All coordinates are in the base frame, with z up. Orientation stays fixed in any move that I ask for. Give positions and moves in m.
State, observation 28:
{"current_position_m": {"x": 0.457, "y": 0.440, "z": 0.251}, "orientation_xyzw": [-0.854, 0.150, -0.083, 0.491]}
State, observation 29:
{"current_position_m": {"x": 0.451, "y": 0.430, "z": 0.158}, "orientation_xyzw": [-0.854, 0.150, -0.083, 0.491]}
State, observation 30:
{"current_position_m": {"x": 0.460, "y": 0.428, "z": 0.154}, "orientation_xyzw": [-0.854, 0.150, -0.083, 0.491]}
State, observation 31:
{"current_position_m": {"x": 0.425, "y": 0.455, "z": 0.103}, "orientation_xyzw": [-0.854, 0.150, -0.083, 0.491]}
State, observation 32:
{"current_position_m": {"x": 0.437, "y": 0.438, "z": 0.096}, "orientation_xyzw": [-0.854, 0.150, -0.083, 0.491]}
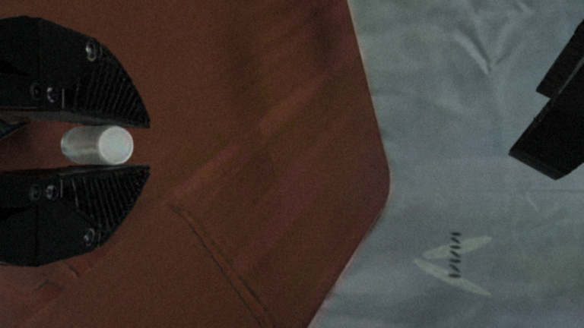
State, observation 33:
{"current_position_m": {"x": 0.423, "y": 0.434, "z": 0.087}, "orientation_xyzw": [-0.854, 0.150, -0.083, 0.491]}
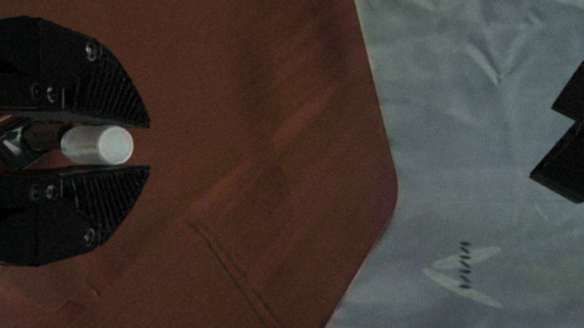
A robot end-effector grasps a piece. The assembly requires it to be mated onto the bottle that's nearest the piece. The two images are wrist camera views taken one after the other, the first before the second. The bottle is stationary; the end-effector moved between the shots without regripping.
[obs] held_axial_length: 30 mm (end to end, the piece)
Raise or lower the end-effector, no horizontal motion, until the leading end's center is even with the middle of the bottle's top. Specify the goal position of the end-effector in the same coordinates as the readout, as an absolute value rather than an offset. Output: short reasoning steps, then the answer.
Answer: Now at {"x": 0.423, "y": 0.434, "z": 0.087}
Move by {"x": 0.000, "y": 0.000, "z": -0.007}
x: 0.423 + 0.000 = 0.423
y: 0.434 + 0.000 = 0.434
z: 0.087 - 0.007 = 0.080
Answer: {"x": 0.423, "y": 0.434, "z": 0.080}
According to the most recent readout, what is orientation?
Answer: [-0.854, 0.150, -0.083, 0.491]
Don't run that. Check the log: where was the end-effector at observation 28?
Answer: {"x": 0.457, "y": 0.440, "z": 0.251}
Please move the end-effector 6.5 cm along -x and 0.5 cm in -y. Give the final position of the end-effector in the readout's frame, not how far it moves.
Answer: {"x": 0.358, "y": 0.429, "z": 0.087}
